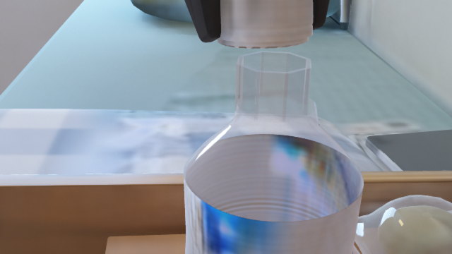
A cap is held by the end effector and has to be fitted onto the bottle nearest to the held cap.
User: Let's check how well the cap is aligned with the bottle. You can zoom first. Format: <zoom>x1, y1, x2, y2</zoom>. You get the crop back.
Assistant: <zoom>170, 0, 340, 170</zoom>
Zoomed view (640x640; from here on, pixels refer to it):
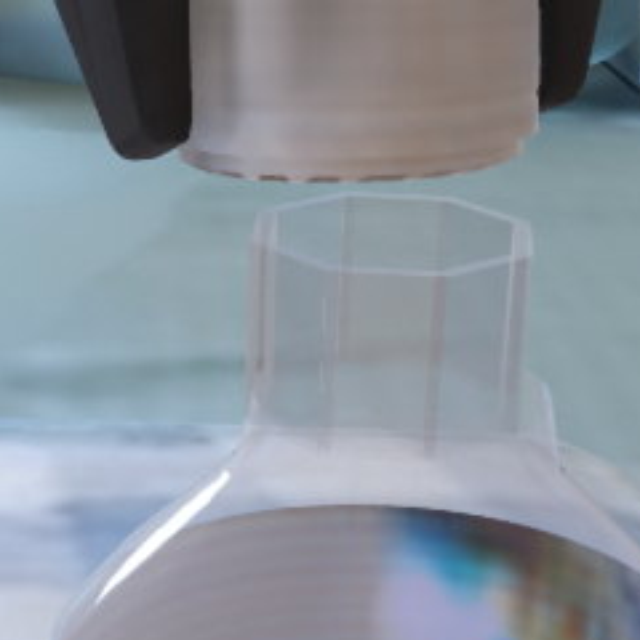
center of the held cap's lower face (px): [349, 158]
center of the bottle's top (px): [392, 231]
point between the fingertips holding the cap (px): [347, 135]
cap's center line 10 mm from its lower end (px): [348, 29]
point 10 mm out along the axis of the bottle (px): [398, 110]
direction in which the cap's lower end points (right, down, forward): [0.03, 0.95, 0.30]
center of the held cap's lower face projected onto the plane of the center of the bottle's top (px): [346, 237]
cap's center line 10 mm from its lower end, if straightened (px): [355, 31]
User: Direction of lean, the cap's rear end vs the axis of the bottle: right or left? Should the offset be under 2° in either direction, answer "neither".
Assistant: left
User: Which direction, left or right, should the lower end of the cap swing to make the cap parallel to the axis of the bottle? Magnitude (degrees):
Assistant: left, 3.1°
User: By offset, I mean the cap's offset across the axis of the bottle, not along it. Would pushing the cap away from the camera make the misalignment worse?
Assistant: No
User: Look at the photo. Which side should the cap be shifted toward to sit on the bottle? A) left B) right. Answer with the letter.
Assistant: B
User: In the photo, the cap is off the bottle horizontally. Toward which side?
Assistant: The left side
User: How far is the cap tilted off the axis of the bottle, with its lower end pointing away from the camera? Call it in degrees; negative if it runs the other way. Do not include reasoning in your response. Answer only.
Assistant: -6.6
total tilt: 7.3°
